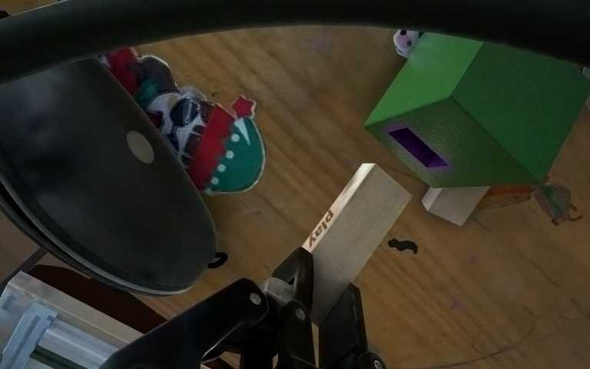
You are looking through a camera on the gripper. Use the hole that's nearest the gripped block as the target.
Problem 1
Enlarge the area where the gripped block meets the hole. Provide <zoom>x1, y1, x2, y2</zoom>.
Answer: <zoom>310, 80, 550, 320</zoom>
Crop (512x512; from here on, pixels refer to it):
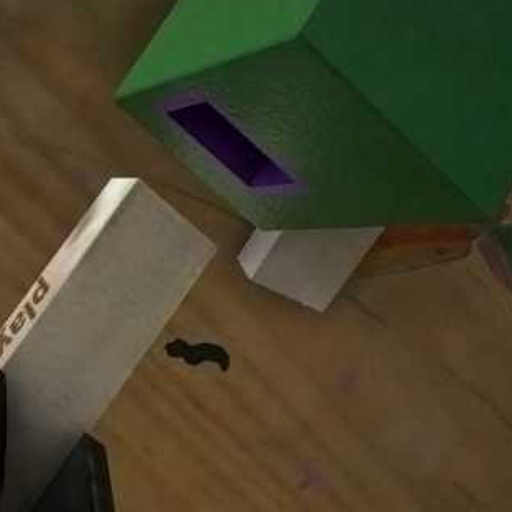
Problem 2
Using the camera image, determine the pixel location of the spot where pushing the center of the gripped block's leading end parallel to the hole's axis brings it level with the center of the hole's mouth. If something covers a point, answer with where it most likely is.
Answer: (197, 160)
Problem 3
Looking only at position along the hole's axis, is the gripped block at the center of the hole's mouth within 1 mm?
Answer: No
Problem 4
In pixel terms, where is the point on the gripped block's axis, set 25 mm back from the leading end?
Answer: (100, 301)
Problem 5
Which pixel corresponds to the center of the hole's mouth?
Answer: (229, 146)
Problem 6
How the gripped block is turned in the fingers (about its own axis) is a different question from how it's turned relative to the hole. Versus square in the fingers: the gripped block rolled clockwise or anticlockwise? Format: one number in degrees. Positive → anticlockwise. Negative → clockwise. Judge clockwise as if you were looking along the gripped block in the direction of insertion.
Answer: 0
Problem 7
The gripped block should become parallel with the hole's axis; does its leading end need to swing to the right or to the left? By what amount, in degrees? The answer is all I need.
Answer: 3° left
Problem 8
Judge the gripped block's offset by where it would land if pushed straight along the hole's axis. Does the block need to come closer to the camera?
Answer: Yes.
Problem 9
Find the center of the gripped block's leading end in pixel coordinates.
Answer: (164, 211)
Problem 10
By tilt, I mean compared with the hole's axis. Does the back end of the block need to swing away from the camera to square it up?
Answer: No
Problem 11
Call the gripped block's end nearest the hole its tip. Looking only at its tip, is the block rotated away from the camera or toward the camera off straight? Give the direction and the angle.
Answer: Toward the camera, 5°
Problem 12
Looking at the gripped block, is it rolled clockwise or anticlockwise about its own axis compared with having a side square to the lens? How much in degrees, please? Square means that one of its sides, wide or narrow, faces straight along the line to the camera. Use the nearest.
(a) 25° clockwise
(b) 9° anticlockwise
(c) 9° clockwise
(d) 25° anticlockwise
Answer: a
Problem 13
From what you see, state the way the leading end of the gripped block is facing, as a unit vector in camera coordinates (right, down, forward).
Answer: [0.60, -0.79, 0.13]
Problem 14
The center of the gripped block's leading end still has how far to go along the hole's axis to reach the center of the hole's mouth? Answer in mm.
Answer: 15 mm
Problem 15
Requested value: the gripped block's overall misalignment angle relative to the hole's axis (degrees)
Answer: 5
